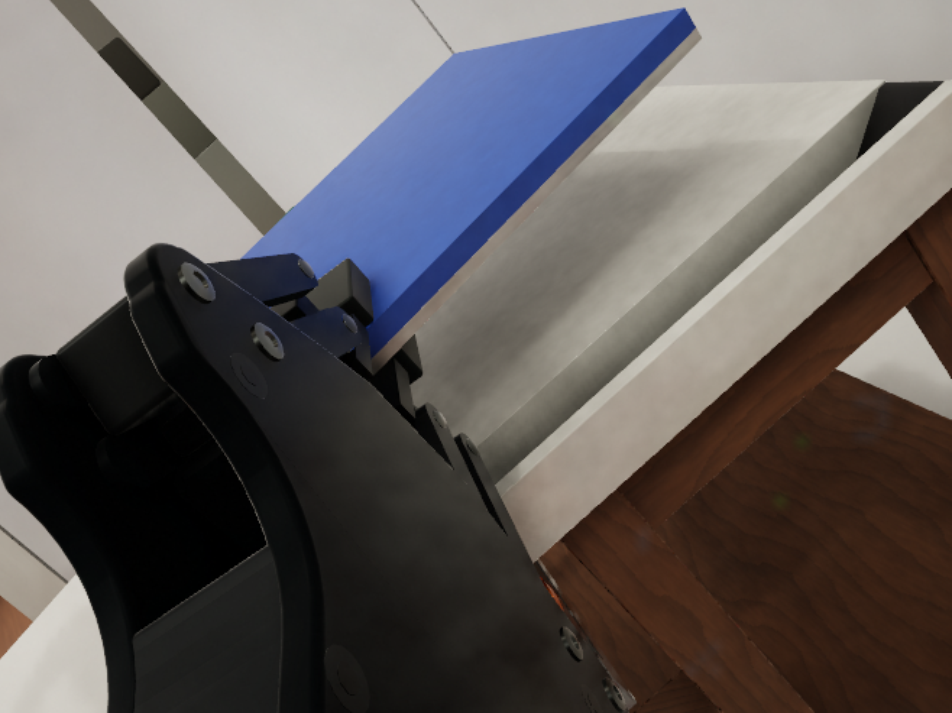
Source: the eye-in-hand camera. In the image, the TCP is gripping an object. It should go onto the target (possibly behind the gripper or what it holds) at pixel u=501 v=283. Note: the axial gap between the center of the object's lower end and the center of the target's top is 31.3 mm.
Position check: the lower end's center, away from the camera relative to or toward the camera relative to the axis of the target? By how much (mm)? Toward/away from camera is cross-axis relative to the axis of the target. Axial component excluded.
Toward, 6.5 mm
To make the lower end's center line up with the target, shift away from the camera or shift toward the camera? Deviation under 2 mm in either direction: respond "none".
Away
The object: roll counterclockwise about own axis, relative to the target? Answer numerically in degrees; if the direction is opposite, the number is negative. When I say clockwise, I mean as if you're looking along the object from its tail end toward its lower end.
10
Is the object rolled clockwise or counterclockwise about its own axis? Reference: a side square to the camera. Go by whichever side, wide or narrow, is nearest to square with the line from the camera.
Counterclockwise
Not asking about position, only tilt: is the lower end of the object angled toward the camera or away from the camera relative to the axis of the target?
Away
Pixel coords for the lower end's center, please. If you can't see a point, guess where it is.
(408, 209)
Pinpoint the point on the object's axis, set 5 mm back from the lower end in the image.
(394, 193)
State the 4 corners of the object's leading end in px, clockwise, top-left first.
(206, 326), (468, 72), (702, 38), (302, 448)
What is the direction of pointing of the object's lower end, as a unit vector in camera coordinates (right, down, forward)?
[0.61, 0.69, 0.40]
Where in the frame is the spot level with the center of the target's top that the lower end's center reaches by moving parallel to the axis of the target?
(490, 305)
